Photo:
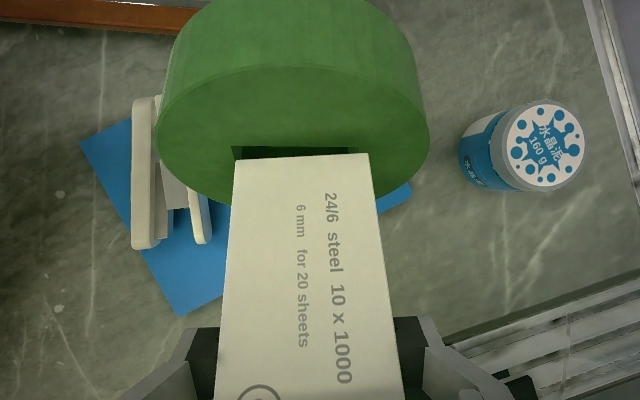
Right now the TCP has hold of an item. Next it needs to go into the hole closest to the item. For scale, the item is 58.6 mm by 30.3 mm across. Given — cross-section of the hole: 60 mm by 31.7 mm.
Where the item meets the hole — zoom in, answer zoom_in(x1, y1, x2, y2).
zoom_in(100, 30, 470, 400)
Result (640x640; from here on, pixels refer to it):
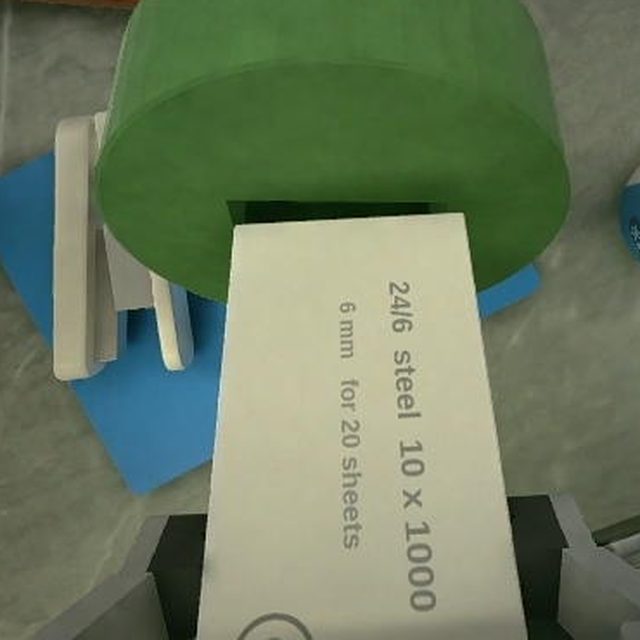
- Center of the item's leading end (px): (353, 252)
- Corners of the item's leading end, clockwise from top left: (234, 224), (464, 211), (455, 276), (257, 287)
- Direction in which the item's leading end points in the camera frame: [-0.05, -0.85, 0.52]
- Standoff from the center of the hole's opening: 10.6 mm
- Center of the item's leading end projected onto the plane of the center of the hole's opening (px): (352, 219)
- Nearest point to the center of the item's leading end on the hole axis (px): (338, 264)
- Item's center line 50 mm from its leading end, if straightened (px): (355, 433)
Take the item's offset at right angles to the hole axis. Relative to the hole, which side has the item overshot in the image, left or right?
Right
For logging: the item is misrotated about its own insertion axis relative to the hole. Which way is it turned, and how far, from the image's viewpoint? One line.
counterclockwise 5 degrees
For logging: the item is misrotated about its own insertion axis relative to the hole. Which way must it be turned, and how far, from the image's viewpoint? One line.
clockwise 5 degrees
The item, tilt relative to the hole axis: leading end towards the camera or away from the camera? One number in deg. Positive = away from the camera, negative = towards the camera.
6
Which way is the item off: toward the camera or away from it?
Toward the camera, 6.9 mm.
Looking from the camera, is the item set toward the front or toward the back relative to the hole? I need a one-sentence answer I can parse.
It is set toward the front.
